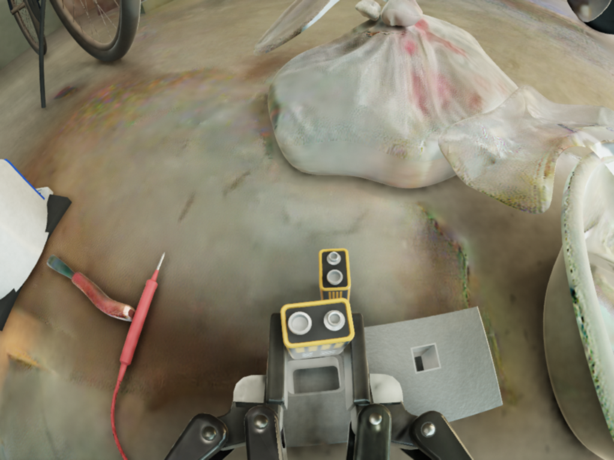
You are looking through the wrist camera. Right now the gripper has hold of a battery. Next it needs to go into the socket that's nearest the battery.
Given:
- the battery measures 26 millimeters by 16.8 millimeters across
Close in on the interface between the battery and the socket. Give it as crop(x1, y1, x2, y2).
crop(230, 260, 390, 420)
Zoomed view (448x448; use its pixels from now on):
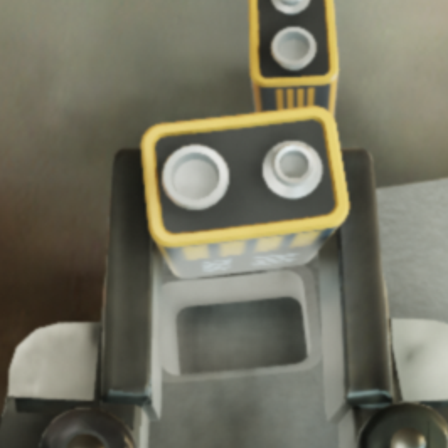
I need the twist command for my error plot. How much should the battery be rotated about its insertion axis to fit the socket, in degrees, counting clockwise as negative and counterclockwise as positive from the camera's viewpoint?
-2°
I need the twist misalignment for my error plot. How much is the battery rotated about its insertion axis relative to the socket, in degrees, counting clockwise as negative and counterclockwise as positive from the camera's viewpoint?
2°
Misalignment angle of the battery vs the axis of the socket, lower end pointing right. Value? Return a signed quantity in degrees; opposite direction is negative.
-4
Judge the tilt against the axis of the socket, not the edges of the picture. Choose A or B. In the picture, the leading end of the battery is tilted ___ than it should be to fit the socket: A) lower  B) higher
B
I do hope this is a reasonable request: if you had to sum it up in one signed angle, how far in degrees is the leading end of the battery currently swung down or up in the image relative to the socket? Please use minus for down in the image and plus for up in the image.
+6°
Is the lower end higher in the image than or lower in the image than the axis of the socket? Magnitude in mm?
16.5 mm higher
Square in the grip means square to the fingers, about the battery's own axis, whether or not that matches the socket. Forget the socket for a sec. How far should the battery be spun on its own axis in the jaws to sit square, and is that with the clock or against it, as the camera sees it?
7 degrees with the clock
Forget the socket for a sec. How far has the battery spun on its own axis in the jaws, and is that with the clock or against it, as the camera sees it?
7 degrees against the clock
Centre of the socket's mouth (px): (232,323)
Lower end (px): (238,227)
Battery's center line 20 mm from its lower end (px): (240,207)
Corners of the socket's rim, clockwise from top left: (155,283), (301,268), (312,362), (161,376)
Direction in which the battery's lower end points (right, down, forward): [0.01, 0.49, 0.87]
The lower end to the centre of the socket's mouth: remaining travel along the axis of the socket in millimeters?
Unclear from nearly end-on: probably 0 to 17 mm. A look from the side would help.
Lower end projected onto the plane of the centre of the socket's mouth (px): (241,236)
